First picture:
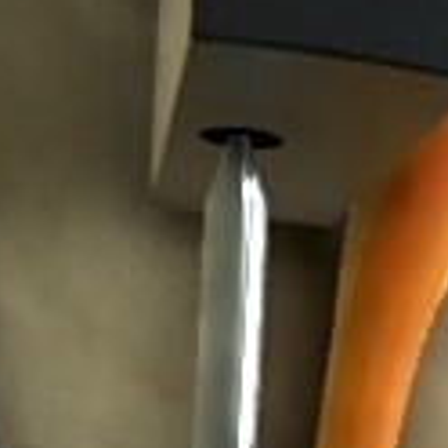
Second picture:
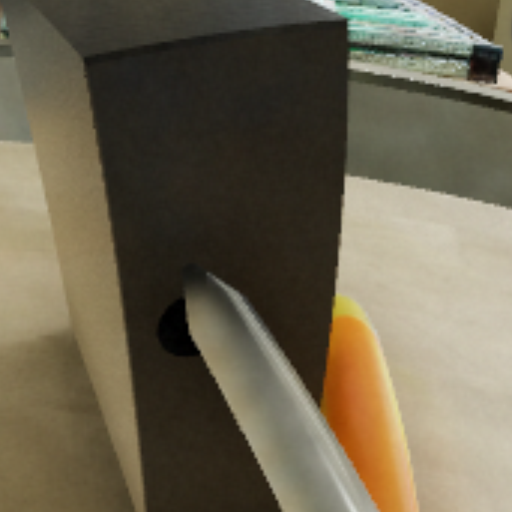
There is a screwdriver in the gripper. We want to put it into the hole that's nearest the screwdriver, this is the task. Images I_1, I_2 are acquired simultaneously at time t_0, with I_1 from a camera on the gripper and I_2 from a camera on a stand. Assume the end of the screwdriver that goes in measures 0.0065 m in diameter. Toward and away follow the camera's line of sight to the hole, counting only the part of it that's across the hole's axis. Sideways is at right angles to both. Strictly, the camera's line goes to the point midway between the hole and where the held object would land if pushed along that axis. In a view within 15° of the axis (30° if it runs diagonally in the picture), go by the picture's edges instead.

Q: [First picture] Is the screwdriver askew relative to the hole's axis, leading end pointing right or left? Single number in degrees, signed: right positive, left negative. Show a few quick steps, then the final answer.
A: Leading end at (239, 136)
30 mm back along its center line: (227, 404)
If it were straight, that would be at (222, 404)
The difference has a component of 5.1 px right
At about 9.6 px/mm, that's 5.1 / 9.6 = 0.5 mm
Its rear end leans asin(0.5 / 30) = 1° that way, so its leading end points left
Answer: -1
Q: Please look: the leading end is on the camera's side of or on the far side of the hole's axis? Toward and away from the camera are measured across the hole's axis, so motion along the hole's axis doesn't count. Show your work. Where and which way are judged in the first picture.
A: The first picture: leading end at (239, 136), hole at (241, 138)
The second picture: leading end at (190, 271), hole at (196, 324)
Let g be the gap along the axis, d the offset away from the first picture's camera, and s the offset to the right in the first picture
s ≈ -0.3 mm
In the first picture it looks -0.2 mm out along the axis: 0.96 g + 0.27 d = -0.2
In the second picture it looks -5.0 mm out along the axis: 0.69 g + 0.7 d + 0.19 s = -5.0
Solving: g = 2.5 mm, d = -9.5 mm
Answer: Camera's side
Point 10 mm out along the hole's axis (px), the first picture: (237, 219)
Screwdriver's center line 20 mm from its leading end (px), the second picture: (273, 406)
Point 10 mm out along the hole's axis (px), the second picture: (228, 383)
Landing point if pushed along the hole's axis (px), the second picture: (182, 258)
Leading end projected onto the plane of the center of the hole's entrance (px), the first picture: (240, 115)
